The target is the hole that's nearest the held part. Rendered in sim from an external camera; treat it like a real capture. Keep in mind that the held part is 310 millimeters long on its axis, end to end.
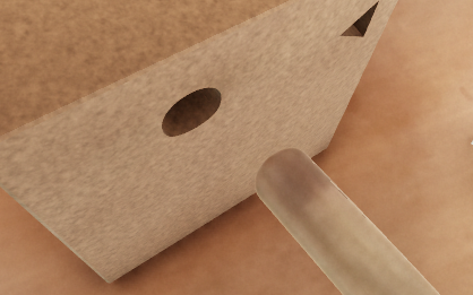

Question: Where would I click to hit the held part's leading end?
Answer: (272, 164)

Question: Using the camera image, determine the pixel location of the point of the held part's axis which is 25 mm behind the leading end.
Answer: (363, 265)

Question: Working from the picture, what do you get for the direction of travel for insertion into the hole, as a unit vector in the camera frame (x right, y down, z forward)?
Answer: [-0.60, -0.79, 0.12]

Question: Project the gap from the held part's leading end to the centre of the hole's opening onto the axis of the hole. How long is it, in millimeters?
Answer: 19.7 mm

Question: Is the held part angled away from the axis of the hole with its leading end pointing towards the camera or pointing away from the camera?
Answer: Away

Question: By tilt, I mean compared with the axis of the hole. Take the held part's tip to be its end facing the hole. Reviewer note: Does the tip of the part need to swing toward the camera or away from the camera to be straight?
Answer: The tip needs to swing 10° toward the camera.

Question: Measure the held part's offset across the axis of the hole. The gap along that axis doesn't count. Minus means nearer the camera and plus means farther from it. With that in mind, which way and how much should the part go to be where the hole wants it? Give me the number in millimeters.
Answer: +4.4 mm

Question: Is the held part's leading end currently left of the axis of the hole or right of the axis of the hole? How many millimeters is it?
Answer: Right, 6.1 mm

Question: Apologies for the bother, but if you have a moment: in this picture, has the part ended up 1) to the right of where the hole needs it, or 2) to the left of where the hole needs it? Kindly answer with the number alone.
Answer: 1
